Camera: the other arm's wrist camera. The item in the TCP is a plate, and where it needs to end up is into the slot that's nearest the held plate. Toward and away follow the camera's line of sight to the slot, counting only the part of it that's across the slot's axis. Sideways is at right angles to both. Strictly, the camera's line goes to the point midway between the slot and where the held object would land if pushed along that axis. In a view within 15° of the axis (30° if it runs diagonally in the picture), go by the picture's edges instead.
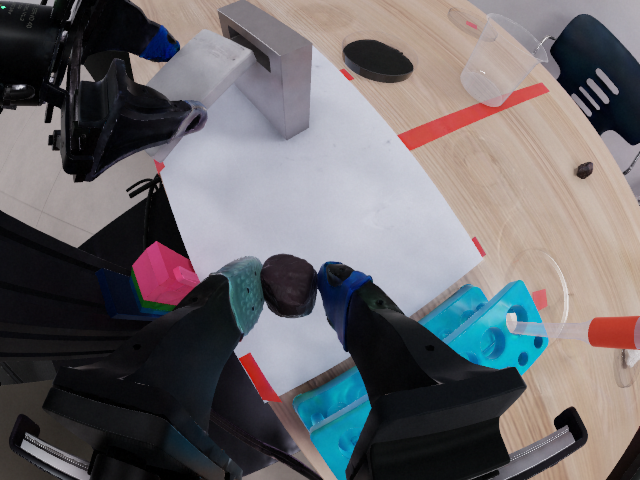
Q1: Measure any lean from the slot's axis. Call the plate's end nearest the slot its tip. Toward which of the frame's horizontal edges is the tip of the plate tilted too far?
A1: Toward the top edge
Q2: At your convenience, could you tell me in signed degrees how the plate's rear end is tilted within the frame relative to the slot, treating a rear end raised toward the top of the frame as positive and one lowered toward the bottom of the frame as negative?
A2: -16.7°
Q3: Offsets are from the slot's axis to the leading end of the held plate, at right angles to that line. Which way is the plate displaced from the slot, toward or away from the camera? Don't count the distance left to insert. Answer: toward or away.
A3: away
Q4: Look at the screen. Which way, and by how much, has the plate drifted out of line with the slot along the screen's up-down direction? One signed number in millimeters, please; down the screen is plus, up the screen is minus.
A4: -9.4 mm
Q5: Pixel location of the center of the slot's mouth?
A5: (247, 46)
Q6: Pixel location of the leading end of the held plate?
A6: (229, 42)
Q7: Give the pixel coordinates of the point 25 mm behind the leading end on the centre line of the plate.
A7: (206, 63)
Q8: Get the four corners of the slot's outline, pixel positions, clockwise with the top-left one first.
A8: (227, 24), (269, 57), (271, 73), (230, 38)
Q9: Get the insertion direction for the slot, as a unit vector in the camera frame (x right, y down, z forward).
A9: [0.79, -0.58, 0.21]
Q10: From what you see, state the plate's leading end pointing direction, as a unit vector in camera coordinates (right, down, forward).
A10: [0.64, -0.76, 0.03]
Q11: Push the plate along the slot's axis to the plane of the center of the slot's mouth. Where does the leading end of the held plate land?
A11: (238, 38)
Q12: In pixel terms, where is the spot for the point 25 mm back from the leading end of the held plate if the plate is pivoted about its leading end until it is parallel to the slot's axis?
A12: (201, 56)
